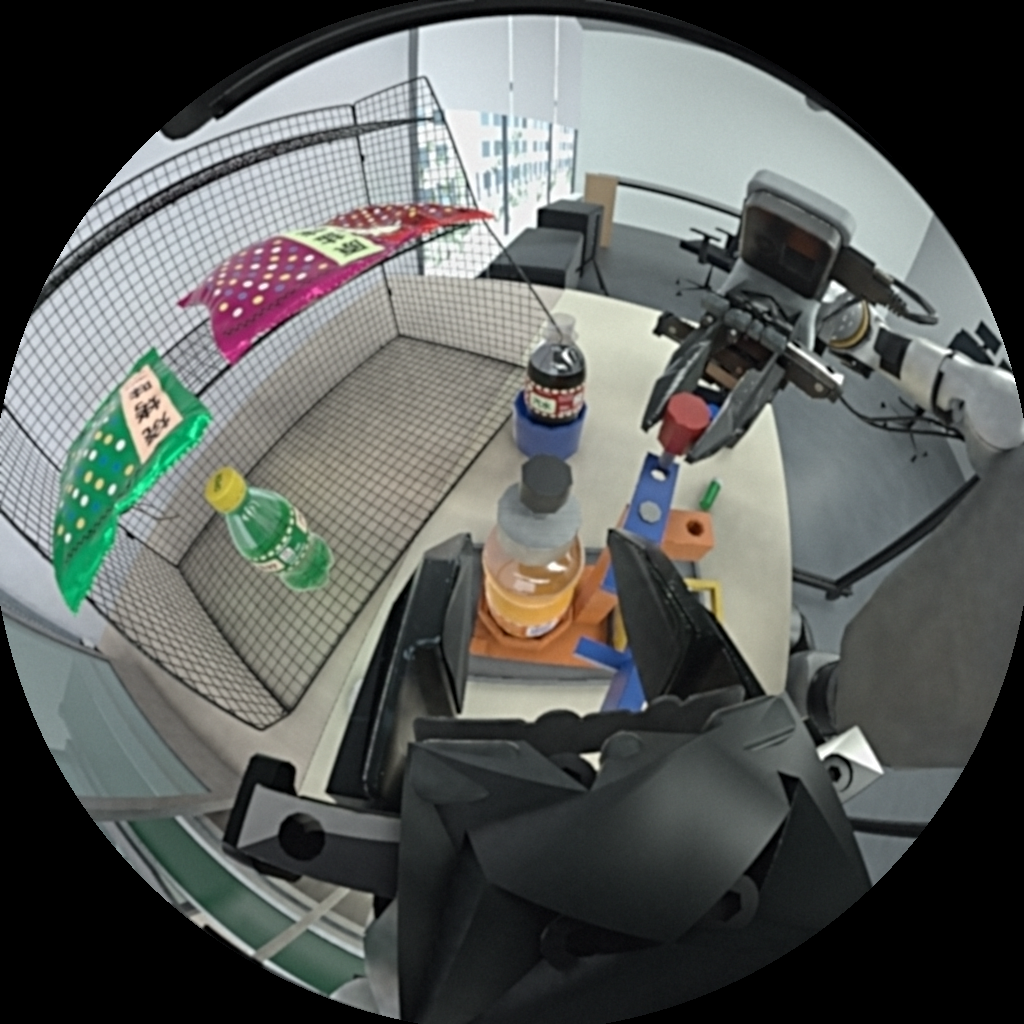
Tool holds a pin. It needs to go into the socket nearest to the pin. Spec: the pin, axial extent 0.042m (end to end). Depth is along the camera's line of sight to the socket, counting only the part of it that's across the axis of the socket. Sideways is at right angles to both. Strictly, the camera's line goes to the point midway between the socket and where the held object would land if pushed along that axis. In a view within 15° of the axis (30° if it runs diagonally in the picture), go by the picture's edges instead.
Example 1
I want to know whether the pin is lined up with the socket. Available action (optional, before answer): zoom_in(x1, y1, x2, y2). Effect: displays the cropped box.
zoom_in(630, 400, 730, 500)
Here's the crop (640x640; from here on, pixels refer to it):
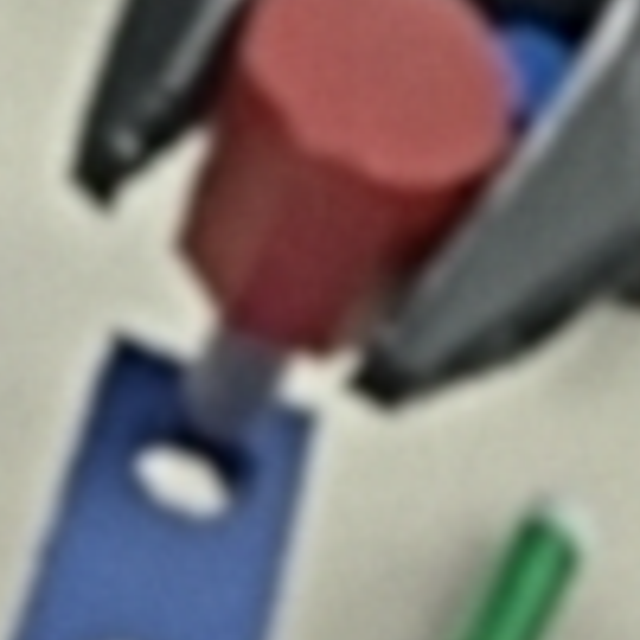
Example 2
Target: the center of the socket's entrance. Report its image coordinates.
[196, 457]
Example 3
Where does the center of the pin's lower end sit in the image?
[217, 416]
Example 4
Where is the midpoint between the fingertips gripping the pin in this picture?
[228, 282]
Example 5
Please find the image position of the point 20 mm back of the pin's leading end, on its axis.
[289, 266]
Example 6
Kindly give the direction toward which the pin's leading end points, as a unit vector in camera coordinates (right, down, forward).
[0.11, 0.39, 0.91]
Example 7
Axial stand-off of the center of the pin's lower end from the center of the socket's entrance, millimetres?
2.7 mm
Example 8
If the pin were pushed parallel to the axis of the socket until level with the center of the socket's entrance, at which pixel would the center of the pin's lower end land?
[206, 438]
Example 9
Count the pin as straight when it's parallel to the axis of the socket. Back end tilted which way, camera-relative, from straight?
Toward the camera.
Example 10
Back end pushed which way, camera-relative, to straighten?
Away from the camera.
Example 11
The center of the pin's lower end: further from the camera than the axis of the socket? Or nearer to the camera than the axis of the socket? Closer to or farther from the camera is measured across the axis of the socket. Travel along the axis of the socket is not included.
Further
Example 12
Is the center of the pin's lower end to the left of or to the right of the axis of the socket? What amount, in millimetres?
0.0 mm
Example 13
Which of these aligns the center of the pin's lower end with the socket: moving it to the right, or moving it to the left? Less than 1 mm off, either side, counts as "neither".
neither
